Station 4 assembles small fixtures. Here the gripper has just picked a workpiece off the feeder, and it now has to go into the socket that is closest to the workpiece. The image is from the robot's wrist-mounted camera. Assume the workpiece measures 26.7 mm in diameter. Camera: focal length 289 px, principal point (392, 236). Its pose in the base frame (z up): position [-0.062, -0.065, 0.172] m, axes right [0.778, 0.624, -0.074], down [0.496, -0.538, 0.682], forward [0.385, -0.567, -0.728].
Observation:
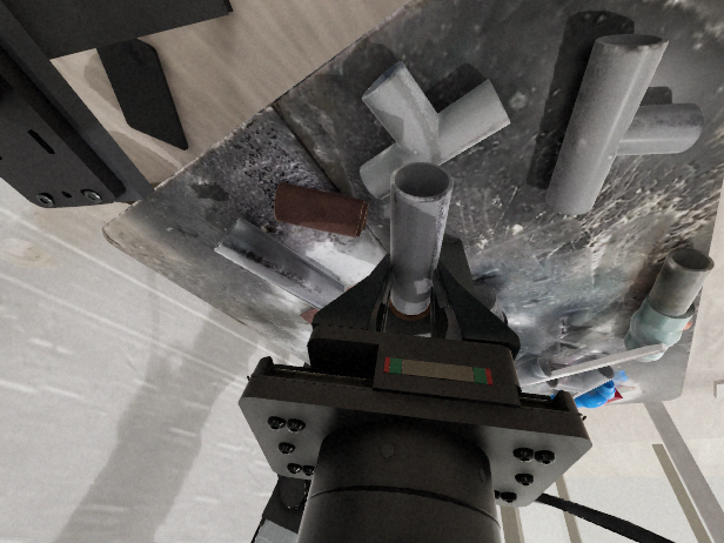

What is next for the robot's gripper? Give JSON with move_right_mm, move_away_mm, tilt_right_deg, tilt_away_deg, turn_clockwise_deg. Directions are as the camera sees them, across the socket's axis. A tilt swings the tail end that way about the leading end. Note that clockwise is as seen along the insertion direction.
{"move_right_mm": 1.4, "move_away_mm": 4.5, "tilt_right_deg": -13, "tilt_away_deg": 9, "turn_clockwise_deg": 0}
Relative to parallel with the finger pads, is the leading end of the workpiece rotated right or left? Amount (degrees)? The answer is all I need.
Right, 1°
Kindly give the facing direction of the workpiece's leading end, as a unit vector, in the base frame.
[0.62, -0.78, -0.08]
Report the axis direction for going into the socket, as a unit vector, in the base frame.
[0.80, -0.60, 0.00]
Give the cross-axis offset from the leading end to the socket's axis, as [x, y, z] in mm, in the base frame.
[0.0, 0.0, -4.8]
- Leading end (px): (410, 296)
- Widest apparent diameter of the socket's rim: 40 px
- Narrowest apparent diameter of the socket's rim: 33 px
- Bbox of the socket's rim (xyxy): [393, 282, 433, 316]
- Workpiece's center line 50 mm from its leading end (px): (415, 249)
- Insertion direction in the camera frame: [0.25, 0.72, 0.65]
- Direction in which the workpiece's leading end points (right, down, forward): [0.00, 0.67, 0.74]
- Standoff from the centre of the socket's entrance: 9 mm
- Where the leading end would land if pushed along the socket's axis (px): (413, 304)
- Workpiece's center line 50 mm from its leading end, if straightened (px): (392, 244)
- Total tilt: 15°
